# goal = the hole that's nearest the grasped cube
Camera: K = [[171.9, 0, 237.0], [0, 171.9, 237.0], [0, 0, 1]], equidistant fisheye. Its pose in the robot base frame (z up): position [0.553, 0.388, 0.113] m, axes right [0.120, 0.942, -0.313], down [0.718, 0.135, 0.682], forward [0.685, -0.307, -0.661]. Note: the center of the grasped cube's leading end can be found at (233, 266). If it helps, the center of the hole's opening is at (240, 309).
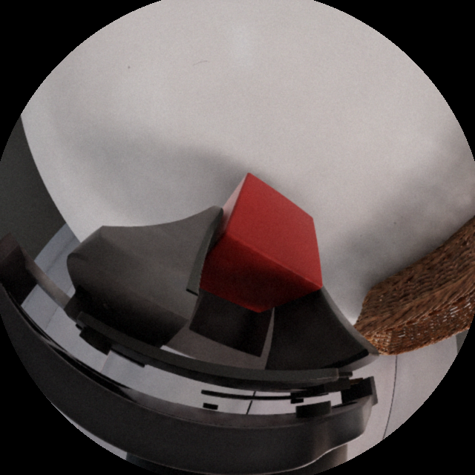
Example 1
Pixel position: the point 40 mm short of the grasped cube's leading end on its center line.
(271, 232)

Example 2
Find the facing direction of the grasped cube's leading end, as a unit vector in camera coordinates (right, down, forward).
[-0.49, 0.53, 0.69]

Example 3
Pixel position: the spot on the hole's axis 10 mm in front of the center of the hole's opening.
(248, 306)

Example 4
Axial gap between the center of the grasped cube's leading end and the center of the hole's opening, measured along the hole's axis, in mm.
5.3 mm

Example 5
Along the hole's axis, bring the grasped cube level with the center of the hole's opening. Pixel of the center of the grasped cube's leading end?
(229, 268)

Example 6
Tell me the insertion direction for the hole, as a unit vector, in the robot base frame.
[0.79, -0.62, 0.00]

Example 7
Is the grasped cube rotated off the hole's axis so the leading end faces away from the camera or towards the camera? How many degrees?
towards, 2°

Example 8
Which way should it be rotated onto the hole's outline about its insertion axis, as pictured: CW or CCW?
CW

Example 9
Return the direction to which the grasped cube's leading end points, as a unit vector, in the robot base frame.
[0.80, -0.60, 0.06]

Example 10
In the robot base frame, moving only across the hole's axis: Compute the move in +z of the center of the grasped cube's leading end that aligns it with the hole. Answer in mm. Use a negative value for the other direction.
+22.7

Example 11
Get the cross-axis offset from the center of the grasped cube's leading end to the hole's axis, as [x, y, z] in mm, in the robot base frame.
[10.6, 13.5, 22.7]

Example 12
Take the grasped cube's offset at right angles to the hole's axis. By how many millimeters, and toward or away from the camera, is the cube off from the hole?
7.7 mm away from the camera.

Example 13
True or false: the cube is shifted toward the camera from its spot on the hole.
False

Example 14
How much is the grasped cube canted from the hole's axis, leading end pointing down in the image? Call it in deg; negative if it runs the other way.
+3

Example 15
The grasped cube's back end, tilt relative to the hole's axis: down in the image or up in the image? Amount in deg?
up, 3°
